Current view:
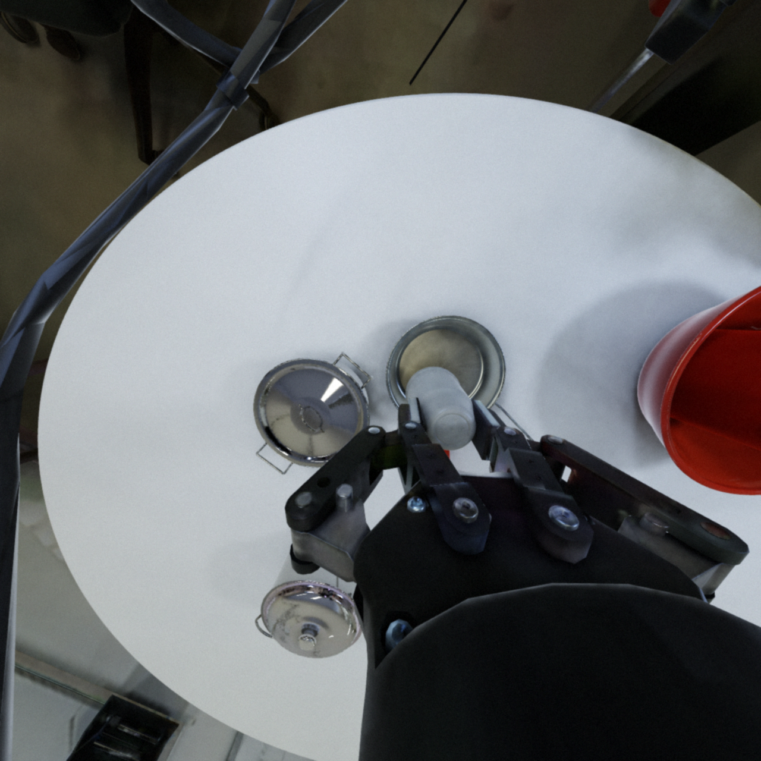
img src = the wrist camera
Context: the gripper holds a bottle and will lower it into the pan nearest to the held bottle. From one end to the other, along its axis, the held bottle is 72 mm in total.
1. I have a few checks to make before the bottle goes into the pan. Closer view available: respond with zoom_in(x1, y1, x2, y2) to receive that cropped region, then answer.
zoom_in(330, 280, 580, 530)
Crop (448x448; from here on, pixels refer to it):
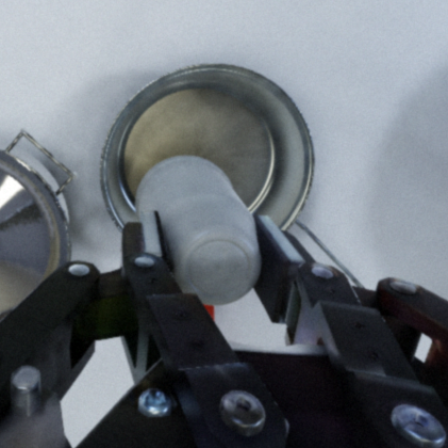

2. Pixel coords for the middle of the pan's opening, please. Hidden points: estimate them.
[205, 173]

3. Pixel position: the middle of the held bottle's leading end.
[183, 202]

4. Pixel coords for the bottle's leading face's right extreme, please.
[232, 203]

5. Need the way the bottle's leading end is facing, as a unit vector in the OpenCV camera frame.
[0.06, -0.24, 0.97]

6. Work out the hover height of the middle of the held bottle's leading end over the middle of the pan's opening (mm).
2.4

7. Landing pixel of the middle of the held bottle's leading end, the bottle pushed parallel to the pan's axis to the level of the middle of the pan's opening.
[182, 201]

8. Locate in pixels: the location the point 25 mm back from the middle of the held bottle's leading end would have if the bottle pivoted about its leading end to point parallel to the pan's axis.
[192, 220]

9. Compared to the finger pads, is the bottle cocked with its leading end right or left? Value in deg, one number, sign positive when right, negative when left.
0

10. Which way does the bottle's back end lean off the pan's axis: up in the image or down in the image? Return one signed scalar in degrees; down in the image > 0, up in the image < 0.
-1

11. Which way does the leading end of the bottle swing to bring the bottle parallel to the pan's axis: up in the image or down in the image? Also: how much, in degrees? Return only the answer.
1° up

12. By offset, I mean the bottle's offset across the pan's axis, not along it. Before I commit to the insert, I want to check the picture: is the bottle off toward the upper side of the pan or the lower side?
It's off toward the lower side in the picture.
